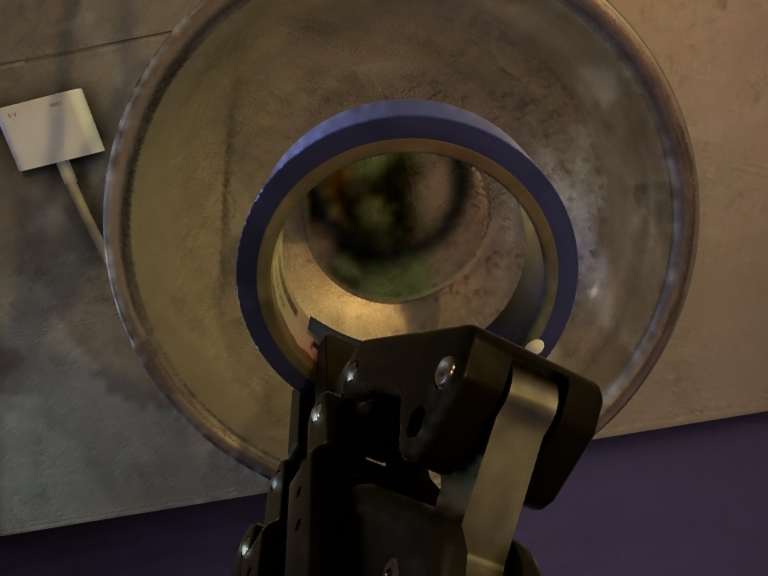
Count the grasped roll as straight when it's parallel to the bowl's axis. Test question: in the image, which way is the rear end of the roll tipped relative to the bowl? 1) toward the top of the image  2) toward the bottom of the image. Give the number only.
2
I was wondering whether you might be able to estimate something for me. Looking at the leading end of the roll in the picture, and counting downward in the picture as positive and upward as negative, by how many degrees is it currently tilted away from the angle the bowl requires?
-9°
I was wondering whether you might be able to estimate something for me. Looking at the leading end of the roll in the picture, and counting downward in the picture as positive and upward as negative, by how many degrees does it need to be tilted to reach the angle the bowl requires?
+9°
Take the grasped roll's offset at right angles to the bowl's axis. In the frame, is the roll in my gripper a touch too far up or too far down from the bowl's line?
up
